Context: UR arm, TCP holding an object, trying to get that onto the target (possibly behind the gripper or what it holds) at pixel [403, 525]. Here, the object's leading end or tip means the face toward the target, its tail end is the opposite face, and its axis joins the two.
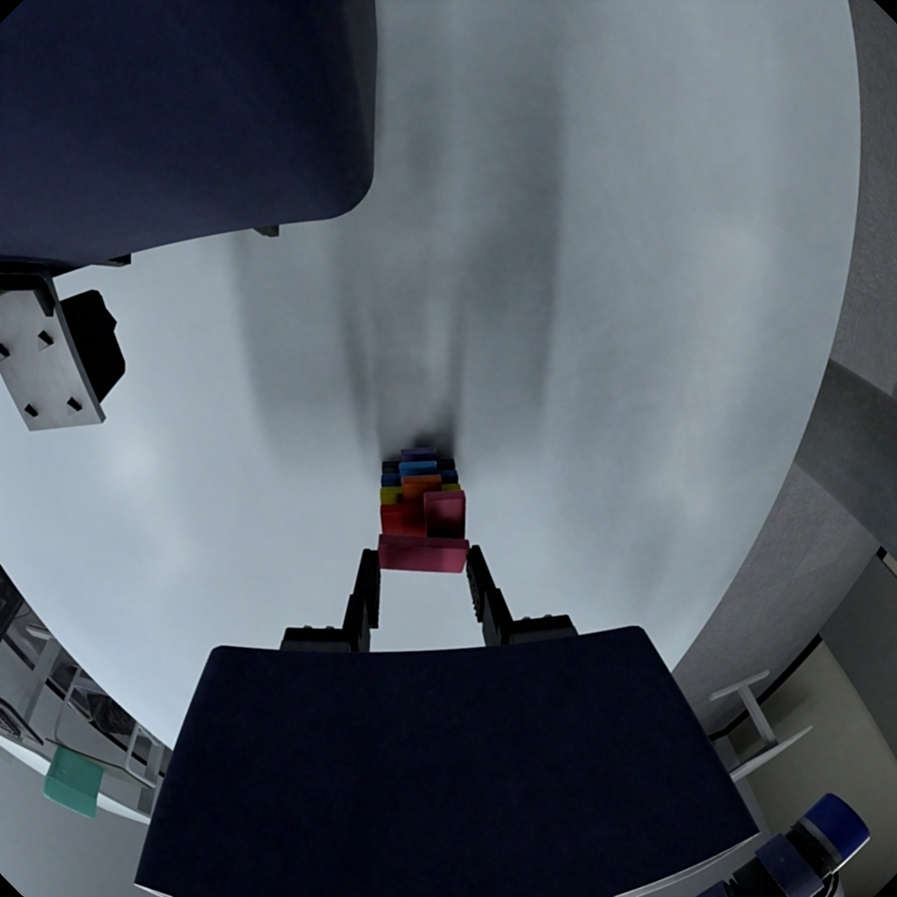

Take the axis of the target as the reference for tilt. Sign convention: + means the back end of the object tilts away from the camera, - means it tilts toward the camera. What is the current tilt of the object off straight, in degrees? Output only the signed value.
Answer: +6

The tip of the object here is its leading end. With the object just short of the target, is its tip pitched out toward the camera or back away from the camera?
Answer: Out toward the camera

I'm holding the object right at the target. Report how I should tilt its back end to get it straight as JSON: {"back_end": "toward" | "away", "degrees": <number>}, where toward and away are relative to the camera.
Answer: {"back_end": "toward", "degrees": 6}

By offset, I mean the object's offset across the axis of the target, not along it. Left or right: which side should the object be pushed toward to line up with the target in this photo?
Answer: left

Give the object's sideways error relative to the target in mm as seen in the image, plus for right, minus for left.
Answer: +8 mm

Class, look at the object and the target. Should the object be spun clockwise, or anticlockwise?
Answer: anticlockwise

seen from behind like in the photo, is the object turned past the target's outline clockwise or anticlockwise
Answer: clockwise

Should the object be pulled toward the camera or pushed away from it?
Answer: pulled
